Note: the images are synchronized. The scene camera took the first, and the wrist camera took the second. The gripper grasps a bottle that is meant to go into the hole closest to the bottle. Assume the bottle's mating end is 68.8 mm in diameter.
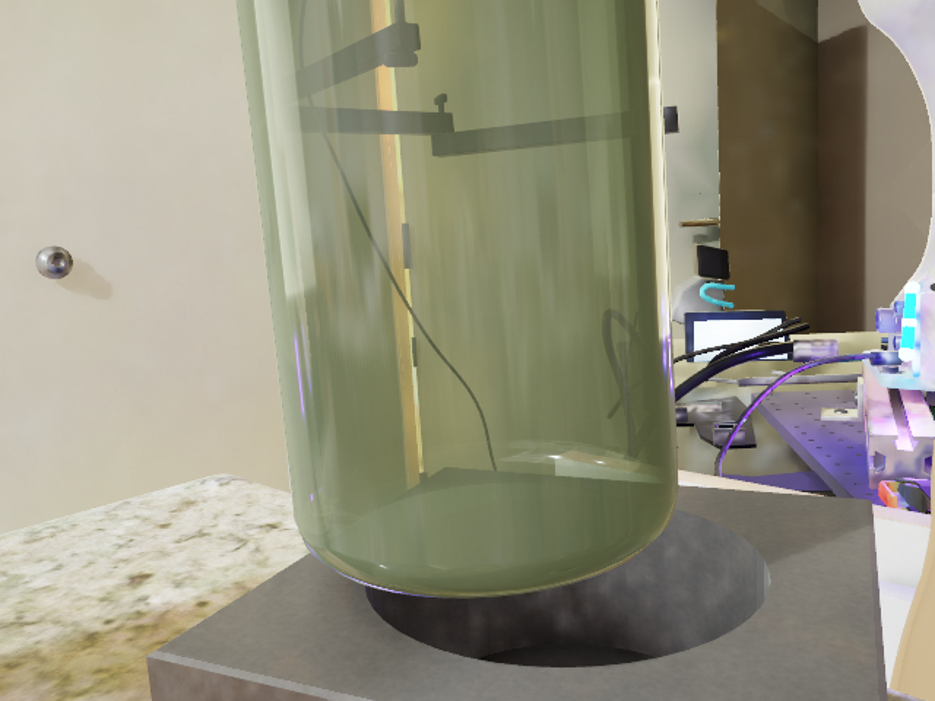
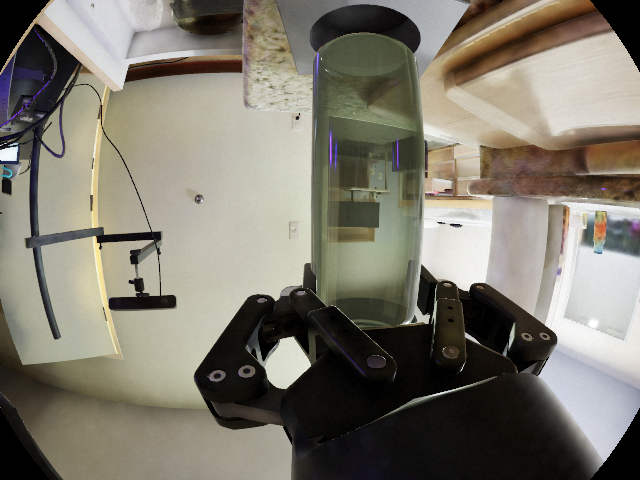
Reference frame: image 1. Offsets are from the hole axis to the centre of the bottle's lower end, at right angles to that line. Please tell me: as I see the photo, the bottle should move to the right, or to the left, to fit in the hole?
To the right
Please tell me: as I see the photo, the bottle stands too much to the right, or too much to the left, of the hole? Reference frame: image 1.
Too much to the left
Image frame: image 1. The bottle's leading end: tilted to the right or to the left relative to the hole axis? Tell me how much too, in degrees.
right, 1°
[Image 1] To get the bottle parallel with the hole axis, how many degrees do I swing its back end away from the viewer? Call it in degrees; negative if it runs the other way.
0
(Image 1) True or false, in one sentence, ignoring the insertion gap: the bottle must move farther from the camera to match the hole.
False, it must not move farther from the camera.
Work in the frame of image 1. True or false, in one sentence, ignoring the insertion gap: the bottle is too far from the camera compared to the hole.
True, it is too far from the camera.
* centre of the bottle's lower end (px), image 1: [488, 528]
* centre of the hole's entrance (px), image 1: [561, 561]
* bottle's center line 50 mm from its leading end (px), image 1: [466, 256]
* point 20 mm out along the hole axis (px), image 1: [556, 453]
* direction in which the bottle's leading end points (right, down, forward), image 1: [0.08, 0.99, 0.14]
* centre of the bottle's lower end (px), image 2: [364, 57]
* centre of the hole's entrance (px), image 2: [365, 40]
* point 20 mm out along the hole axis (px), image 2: [366, 65]
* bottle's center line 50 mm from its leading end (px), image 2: [367, 123]
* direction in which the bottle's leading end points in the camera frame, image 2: [0.01, -0.99, -0.15]
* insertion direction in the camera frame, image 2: [0.02, -0.99, -0.13]
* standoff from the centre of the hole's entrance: 5.1 mm
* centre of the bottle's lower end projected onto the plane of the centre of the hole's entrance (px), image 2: [364, 52]
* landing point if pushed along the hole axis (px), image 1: [489, 554]
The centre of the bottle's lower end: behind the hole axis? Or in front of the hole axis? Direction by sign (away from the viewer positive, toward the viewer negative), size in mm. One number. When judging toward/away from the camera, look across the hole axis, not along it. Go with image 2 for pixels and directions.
13.6
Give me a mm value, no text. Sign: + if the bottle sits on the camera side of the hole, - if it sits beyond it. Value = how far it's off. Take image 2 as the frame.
-13.6
